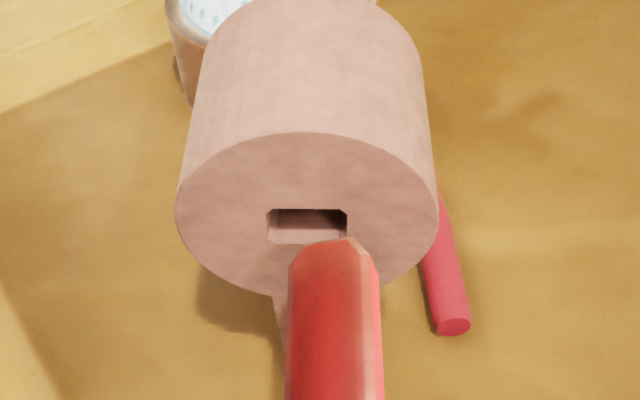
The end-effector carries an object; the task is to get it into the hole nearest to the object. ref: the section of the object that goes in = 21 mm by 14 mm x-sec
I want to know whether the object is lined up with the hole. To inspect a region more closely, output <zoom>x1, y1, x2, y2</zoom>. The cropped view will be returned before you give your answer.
<zoom>180, 10, 570, 400</zoom>
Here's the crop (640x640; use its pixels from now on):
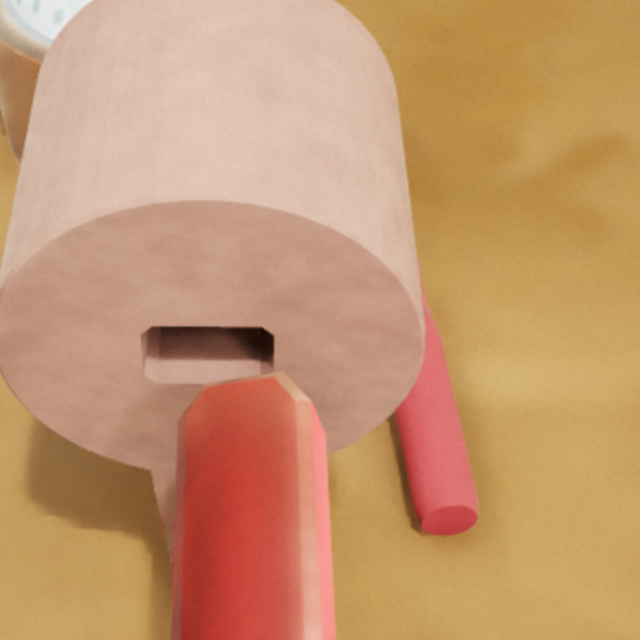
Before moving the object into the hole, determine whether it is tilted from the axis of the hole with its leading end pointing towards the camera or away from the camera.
Towards
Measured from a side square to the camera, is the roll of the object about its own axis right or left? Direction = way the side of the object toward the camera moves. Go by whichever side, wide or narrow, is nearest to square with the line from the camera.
Left
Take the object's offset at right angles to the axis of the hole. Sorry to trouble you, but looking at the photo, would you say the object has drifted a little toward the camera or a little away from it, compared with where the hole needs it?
toward
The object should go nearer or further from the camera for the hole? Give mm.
Further, 5 mm.
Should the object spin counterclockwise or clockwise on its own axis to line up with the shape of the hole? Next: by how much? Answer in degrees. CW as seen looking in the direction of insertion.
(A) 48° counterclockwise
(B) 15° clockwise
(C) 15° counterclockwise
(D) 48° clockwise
B
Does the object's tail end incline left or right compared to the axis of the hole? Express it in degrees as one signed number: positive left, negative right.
0
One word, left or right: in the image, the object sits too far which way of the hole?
right
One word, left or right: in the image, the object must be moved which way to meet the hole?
left
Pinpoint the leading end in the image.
(252, 394)
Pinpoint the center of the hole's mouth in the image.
(207, 356)
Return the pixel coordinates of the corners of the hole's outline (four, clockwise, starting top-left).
(139, 326), (274, 327), (272, 384), (144, 383)
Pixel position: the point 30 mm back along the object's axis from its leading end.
(252, 574)
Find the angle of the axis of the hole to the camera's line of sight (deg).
50°
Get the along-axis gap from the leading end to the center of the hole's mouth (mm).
12 mm
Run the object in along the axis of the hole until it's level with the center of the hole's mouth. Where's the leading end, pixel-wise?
(252, 335)
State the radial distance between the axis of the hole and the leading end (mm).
9 mm
